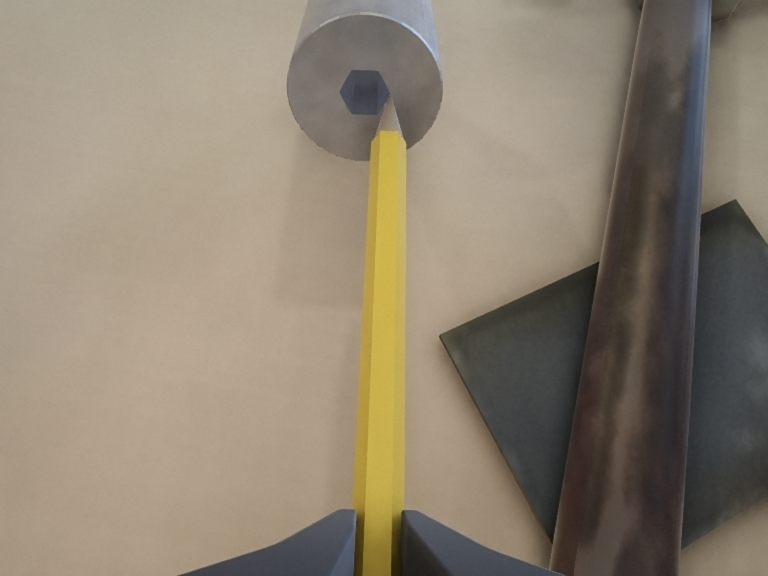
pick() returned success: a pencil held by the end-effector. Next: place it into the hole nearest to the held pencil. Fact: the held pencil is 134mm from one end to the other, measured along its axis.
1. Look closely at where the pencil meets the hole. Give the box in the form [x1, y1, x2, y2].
[330, 10, 520, 200]
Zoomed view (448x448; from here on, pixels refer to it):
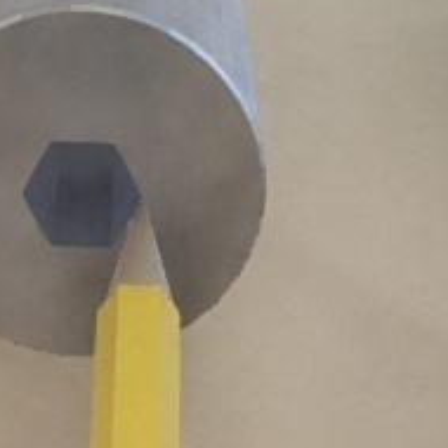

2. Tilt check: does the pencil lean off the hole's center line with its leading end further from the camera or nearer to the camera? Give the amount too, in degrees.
13.2° nearer

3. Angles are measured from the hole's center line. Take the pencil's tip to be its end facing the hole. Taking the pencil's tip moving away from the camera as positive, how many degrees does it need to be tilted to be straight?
13.2°

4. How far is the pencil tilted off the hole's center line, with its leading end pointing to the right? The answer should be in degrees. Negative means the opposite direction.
0.5

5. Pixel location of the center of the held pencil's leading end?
(141, 206)

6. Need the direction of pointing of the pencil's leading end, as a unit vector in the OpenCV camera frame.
[0.02, -0.79, 0.61]

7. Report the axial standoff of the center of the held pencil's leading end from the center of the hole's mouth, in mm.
2.8

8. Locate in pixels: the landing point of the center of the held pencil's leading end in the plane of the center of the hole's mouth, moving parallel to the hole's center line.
(141, 194)

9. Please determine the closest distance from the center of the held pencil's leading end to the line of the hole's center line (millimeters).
6.1
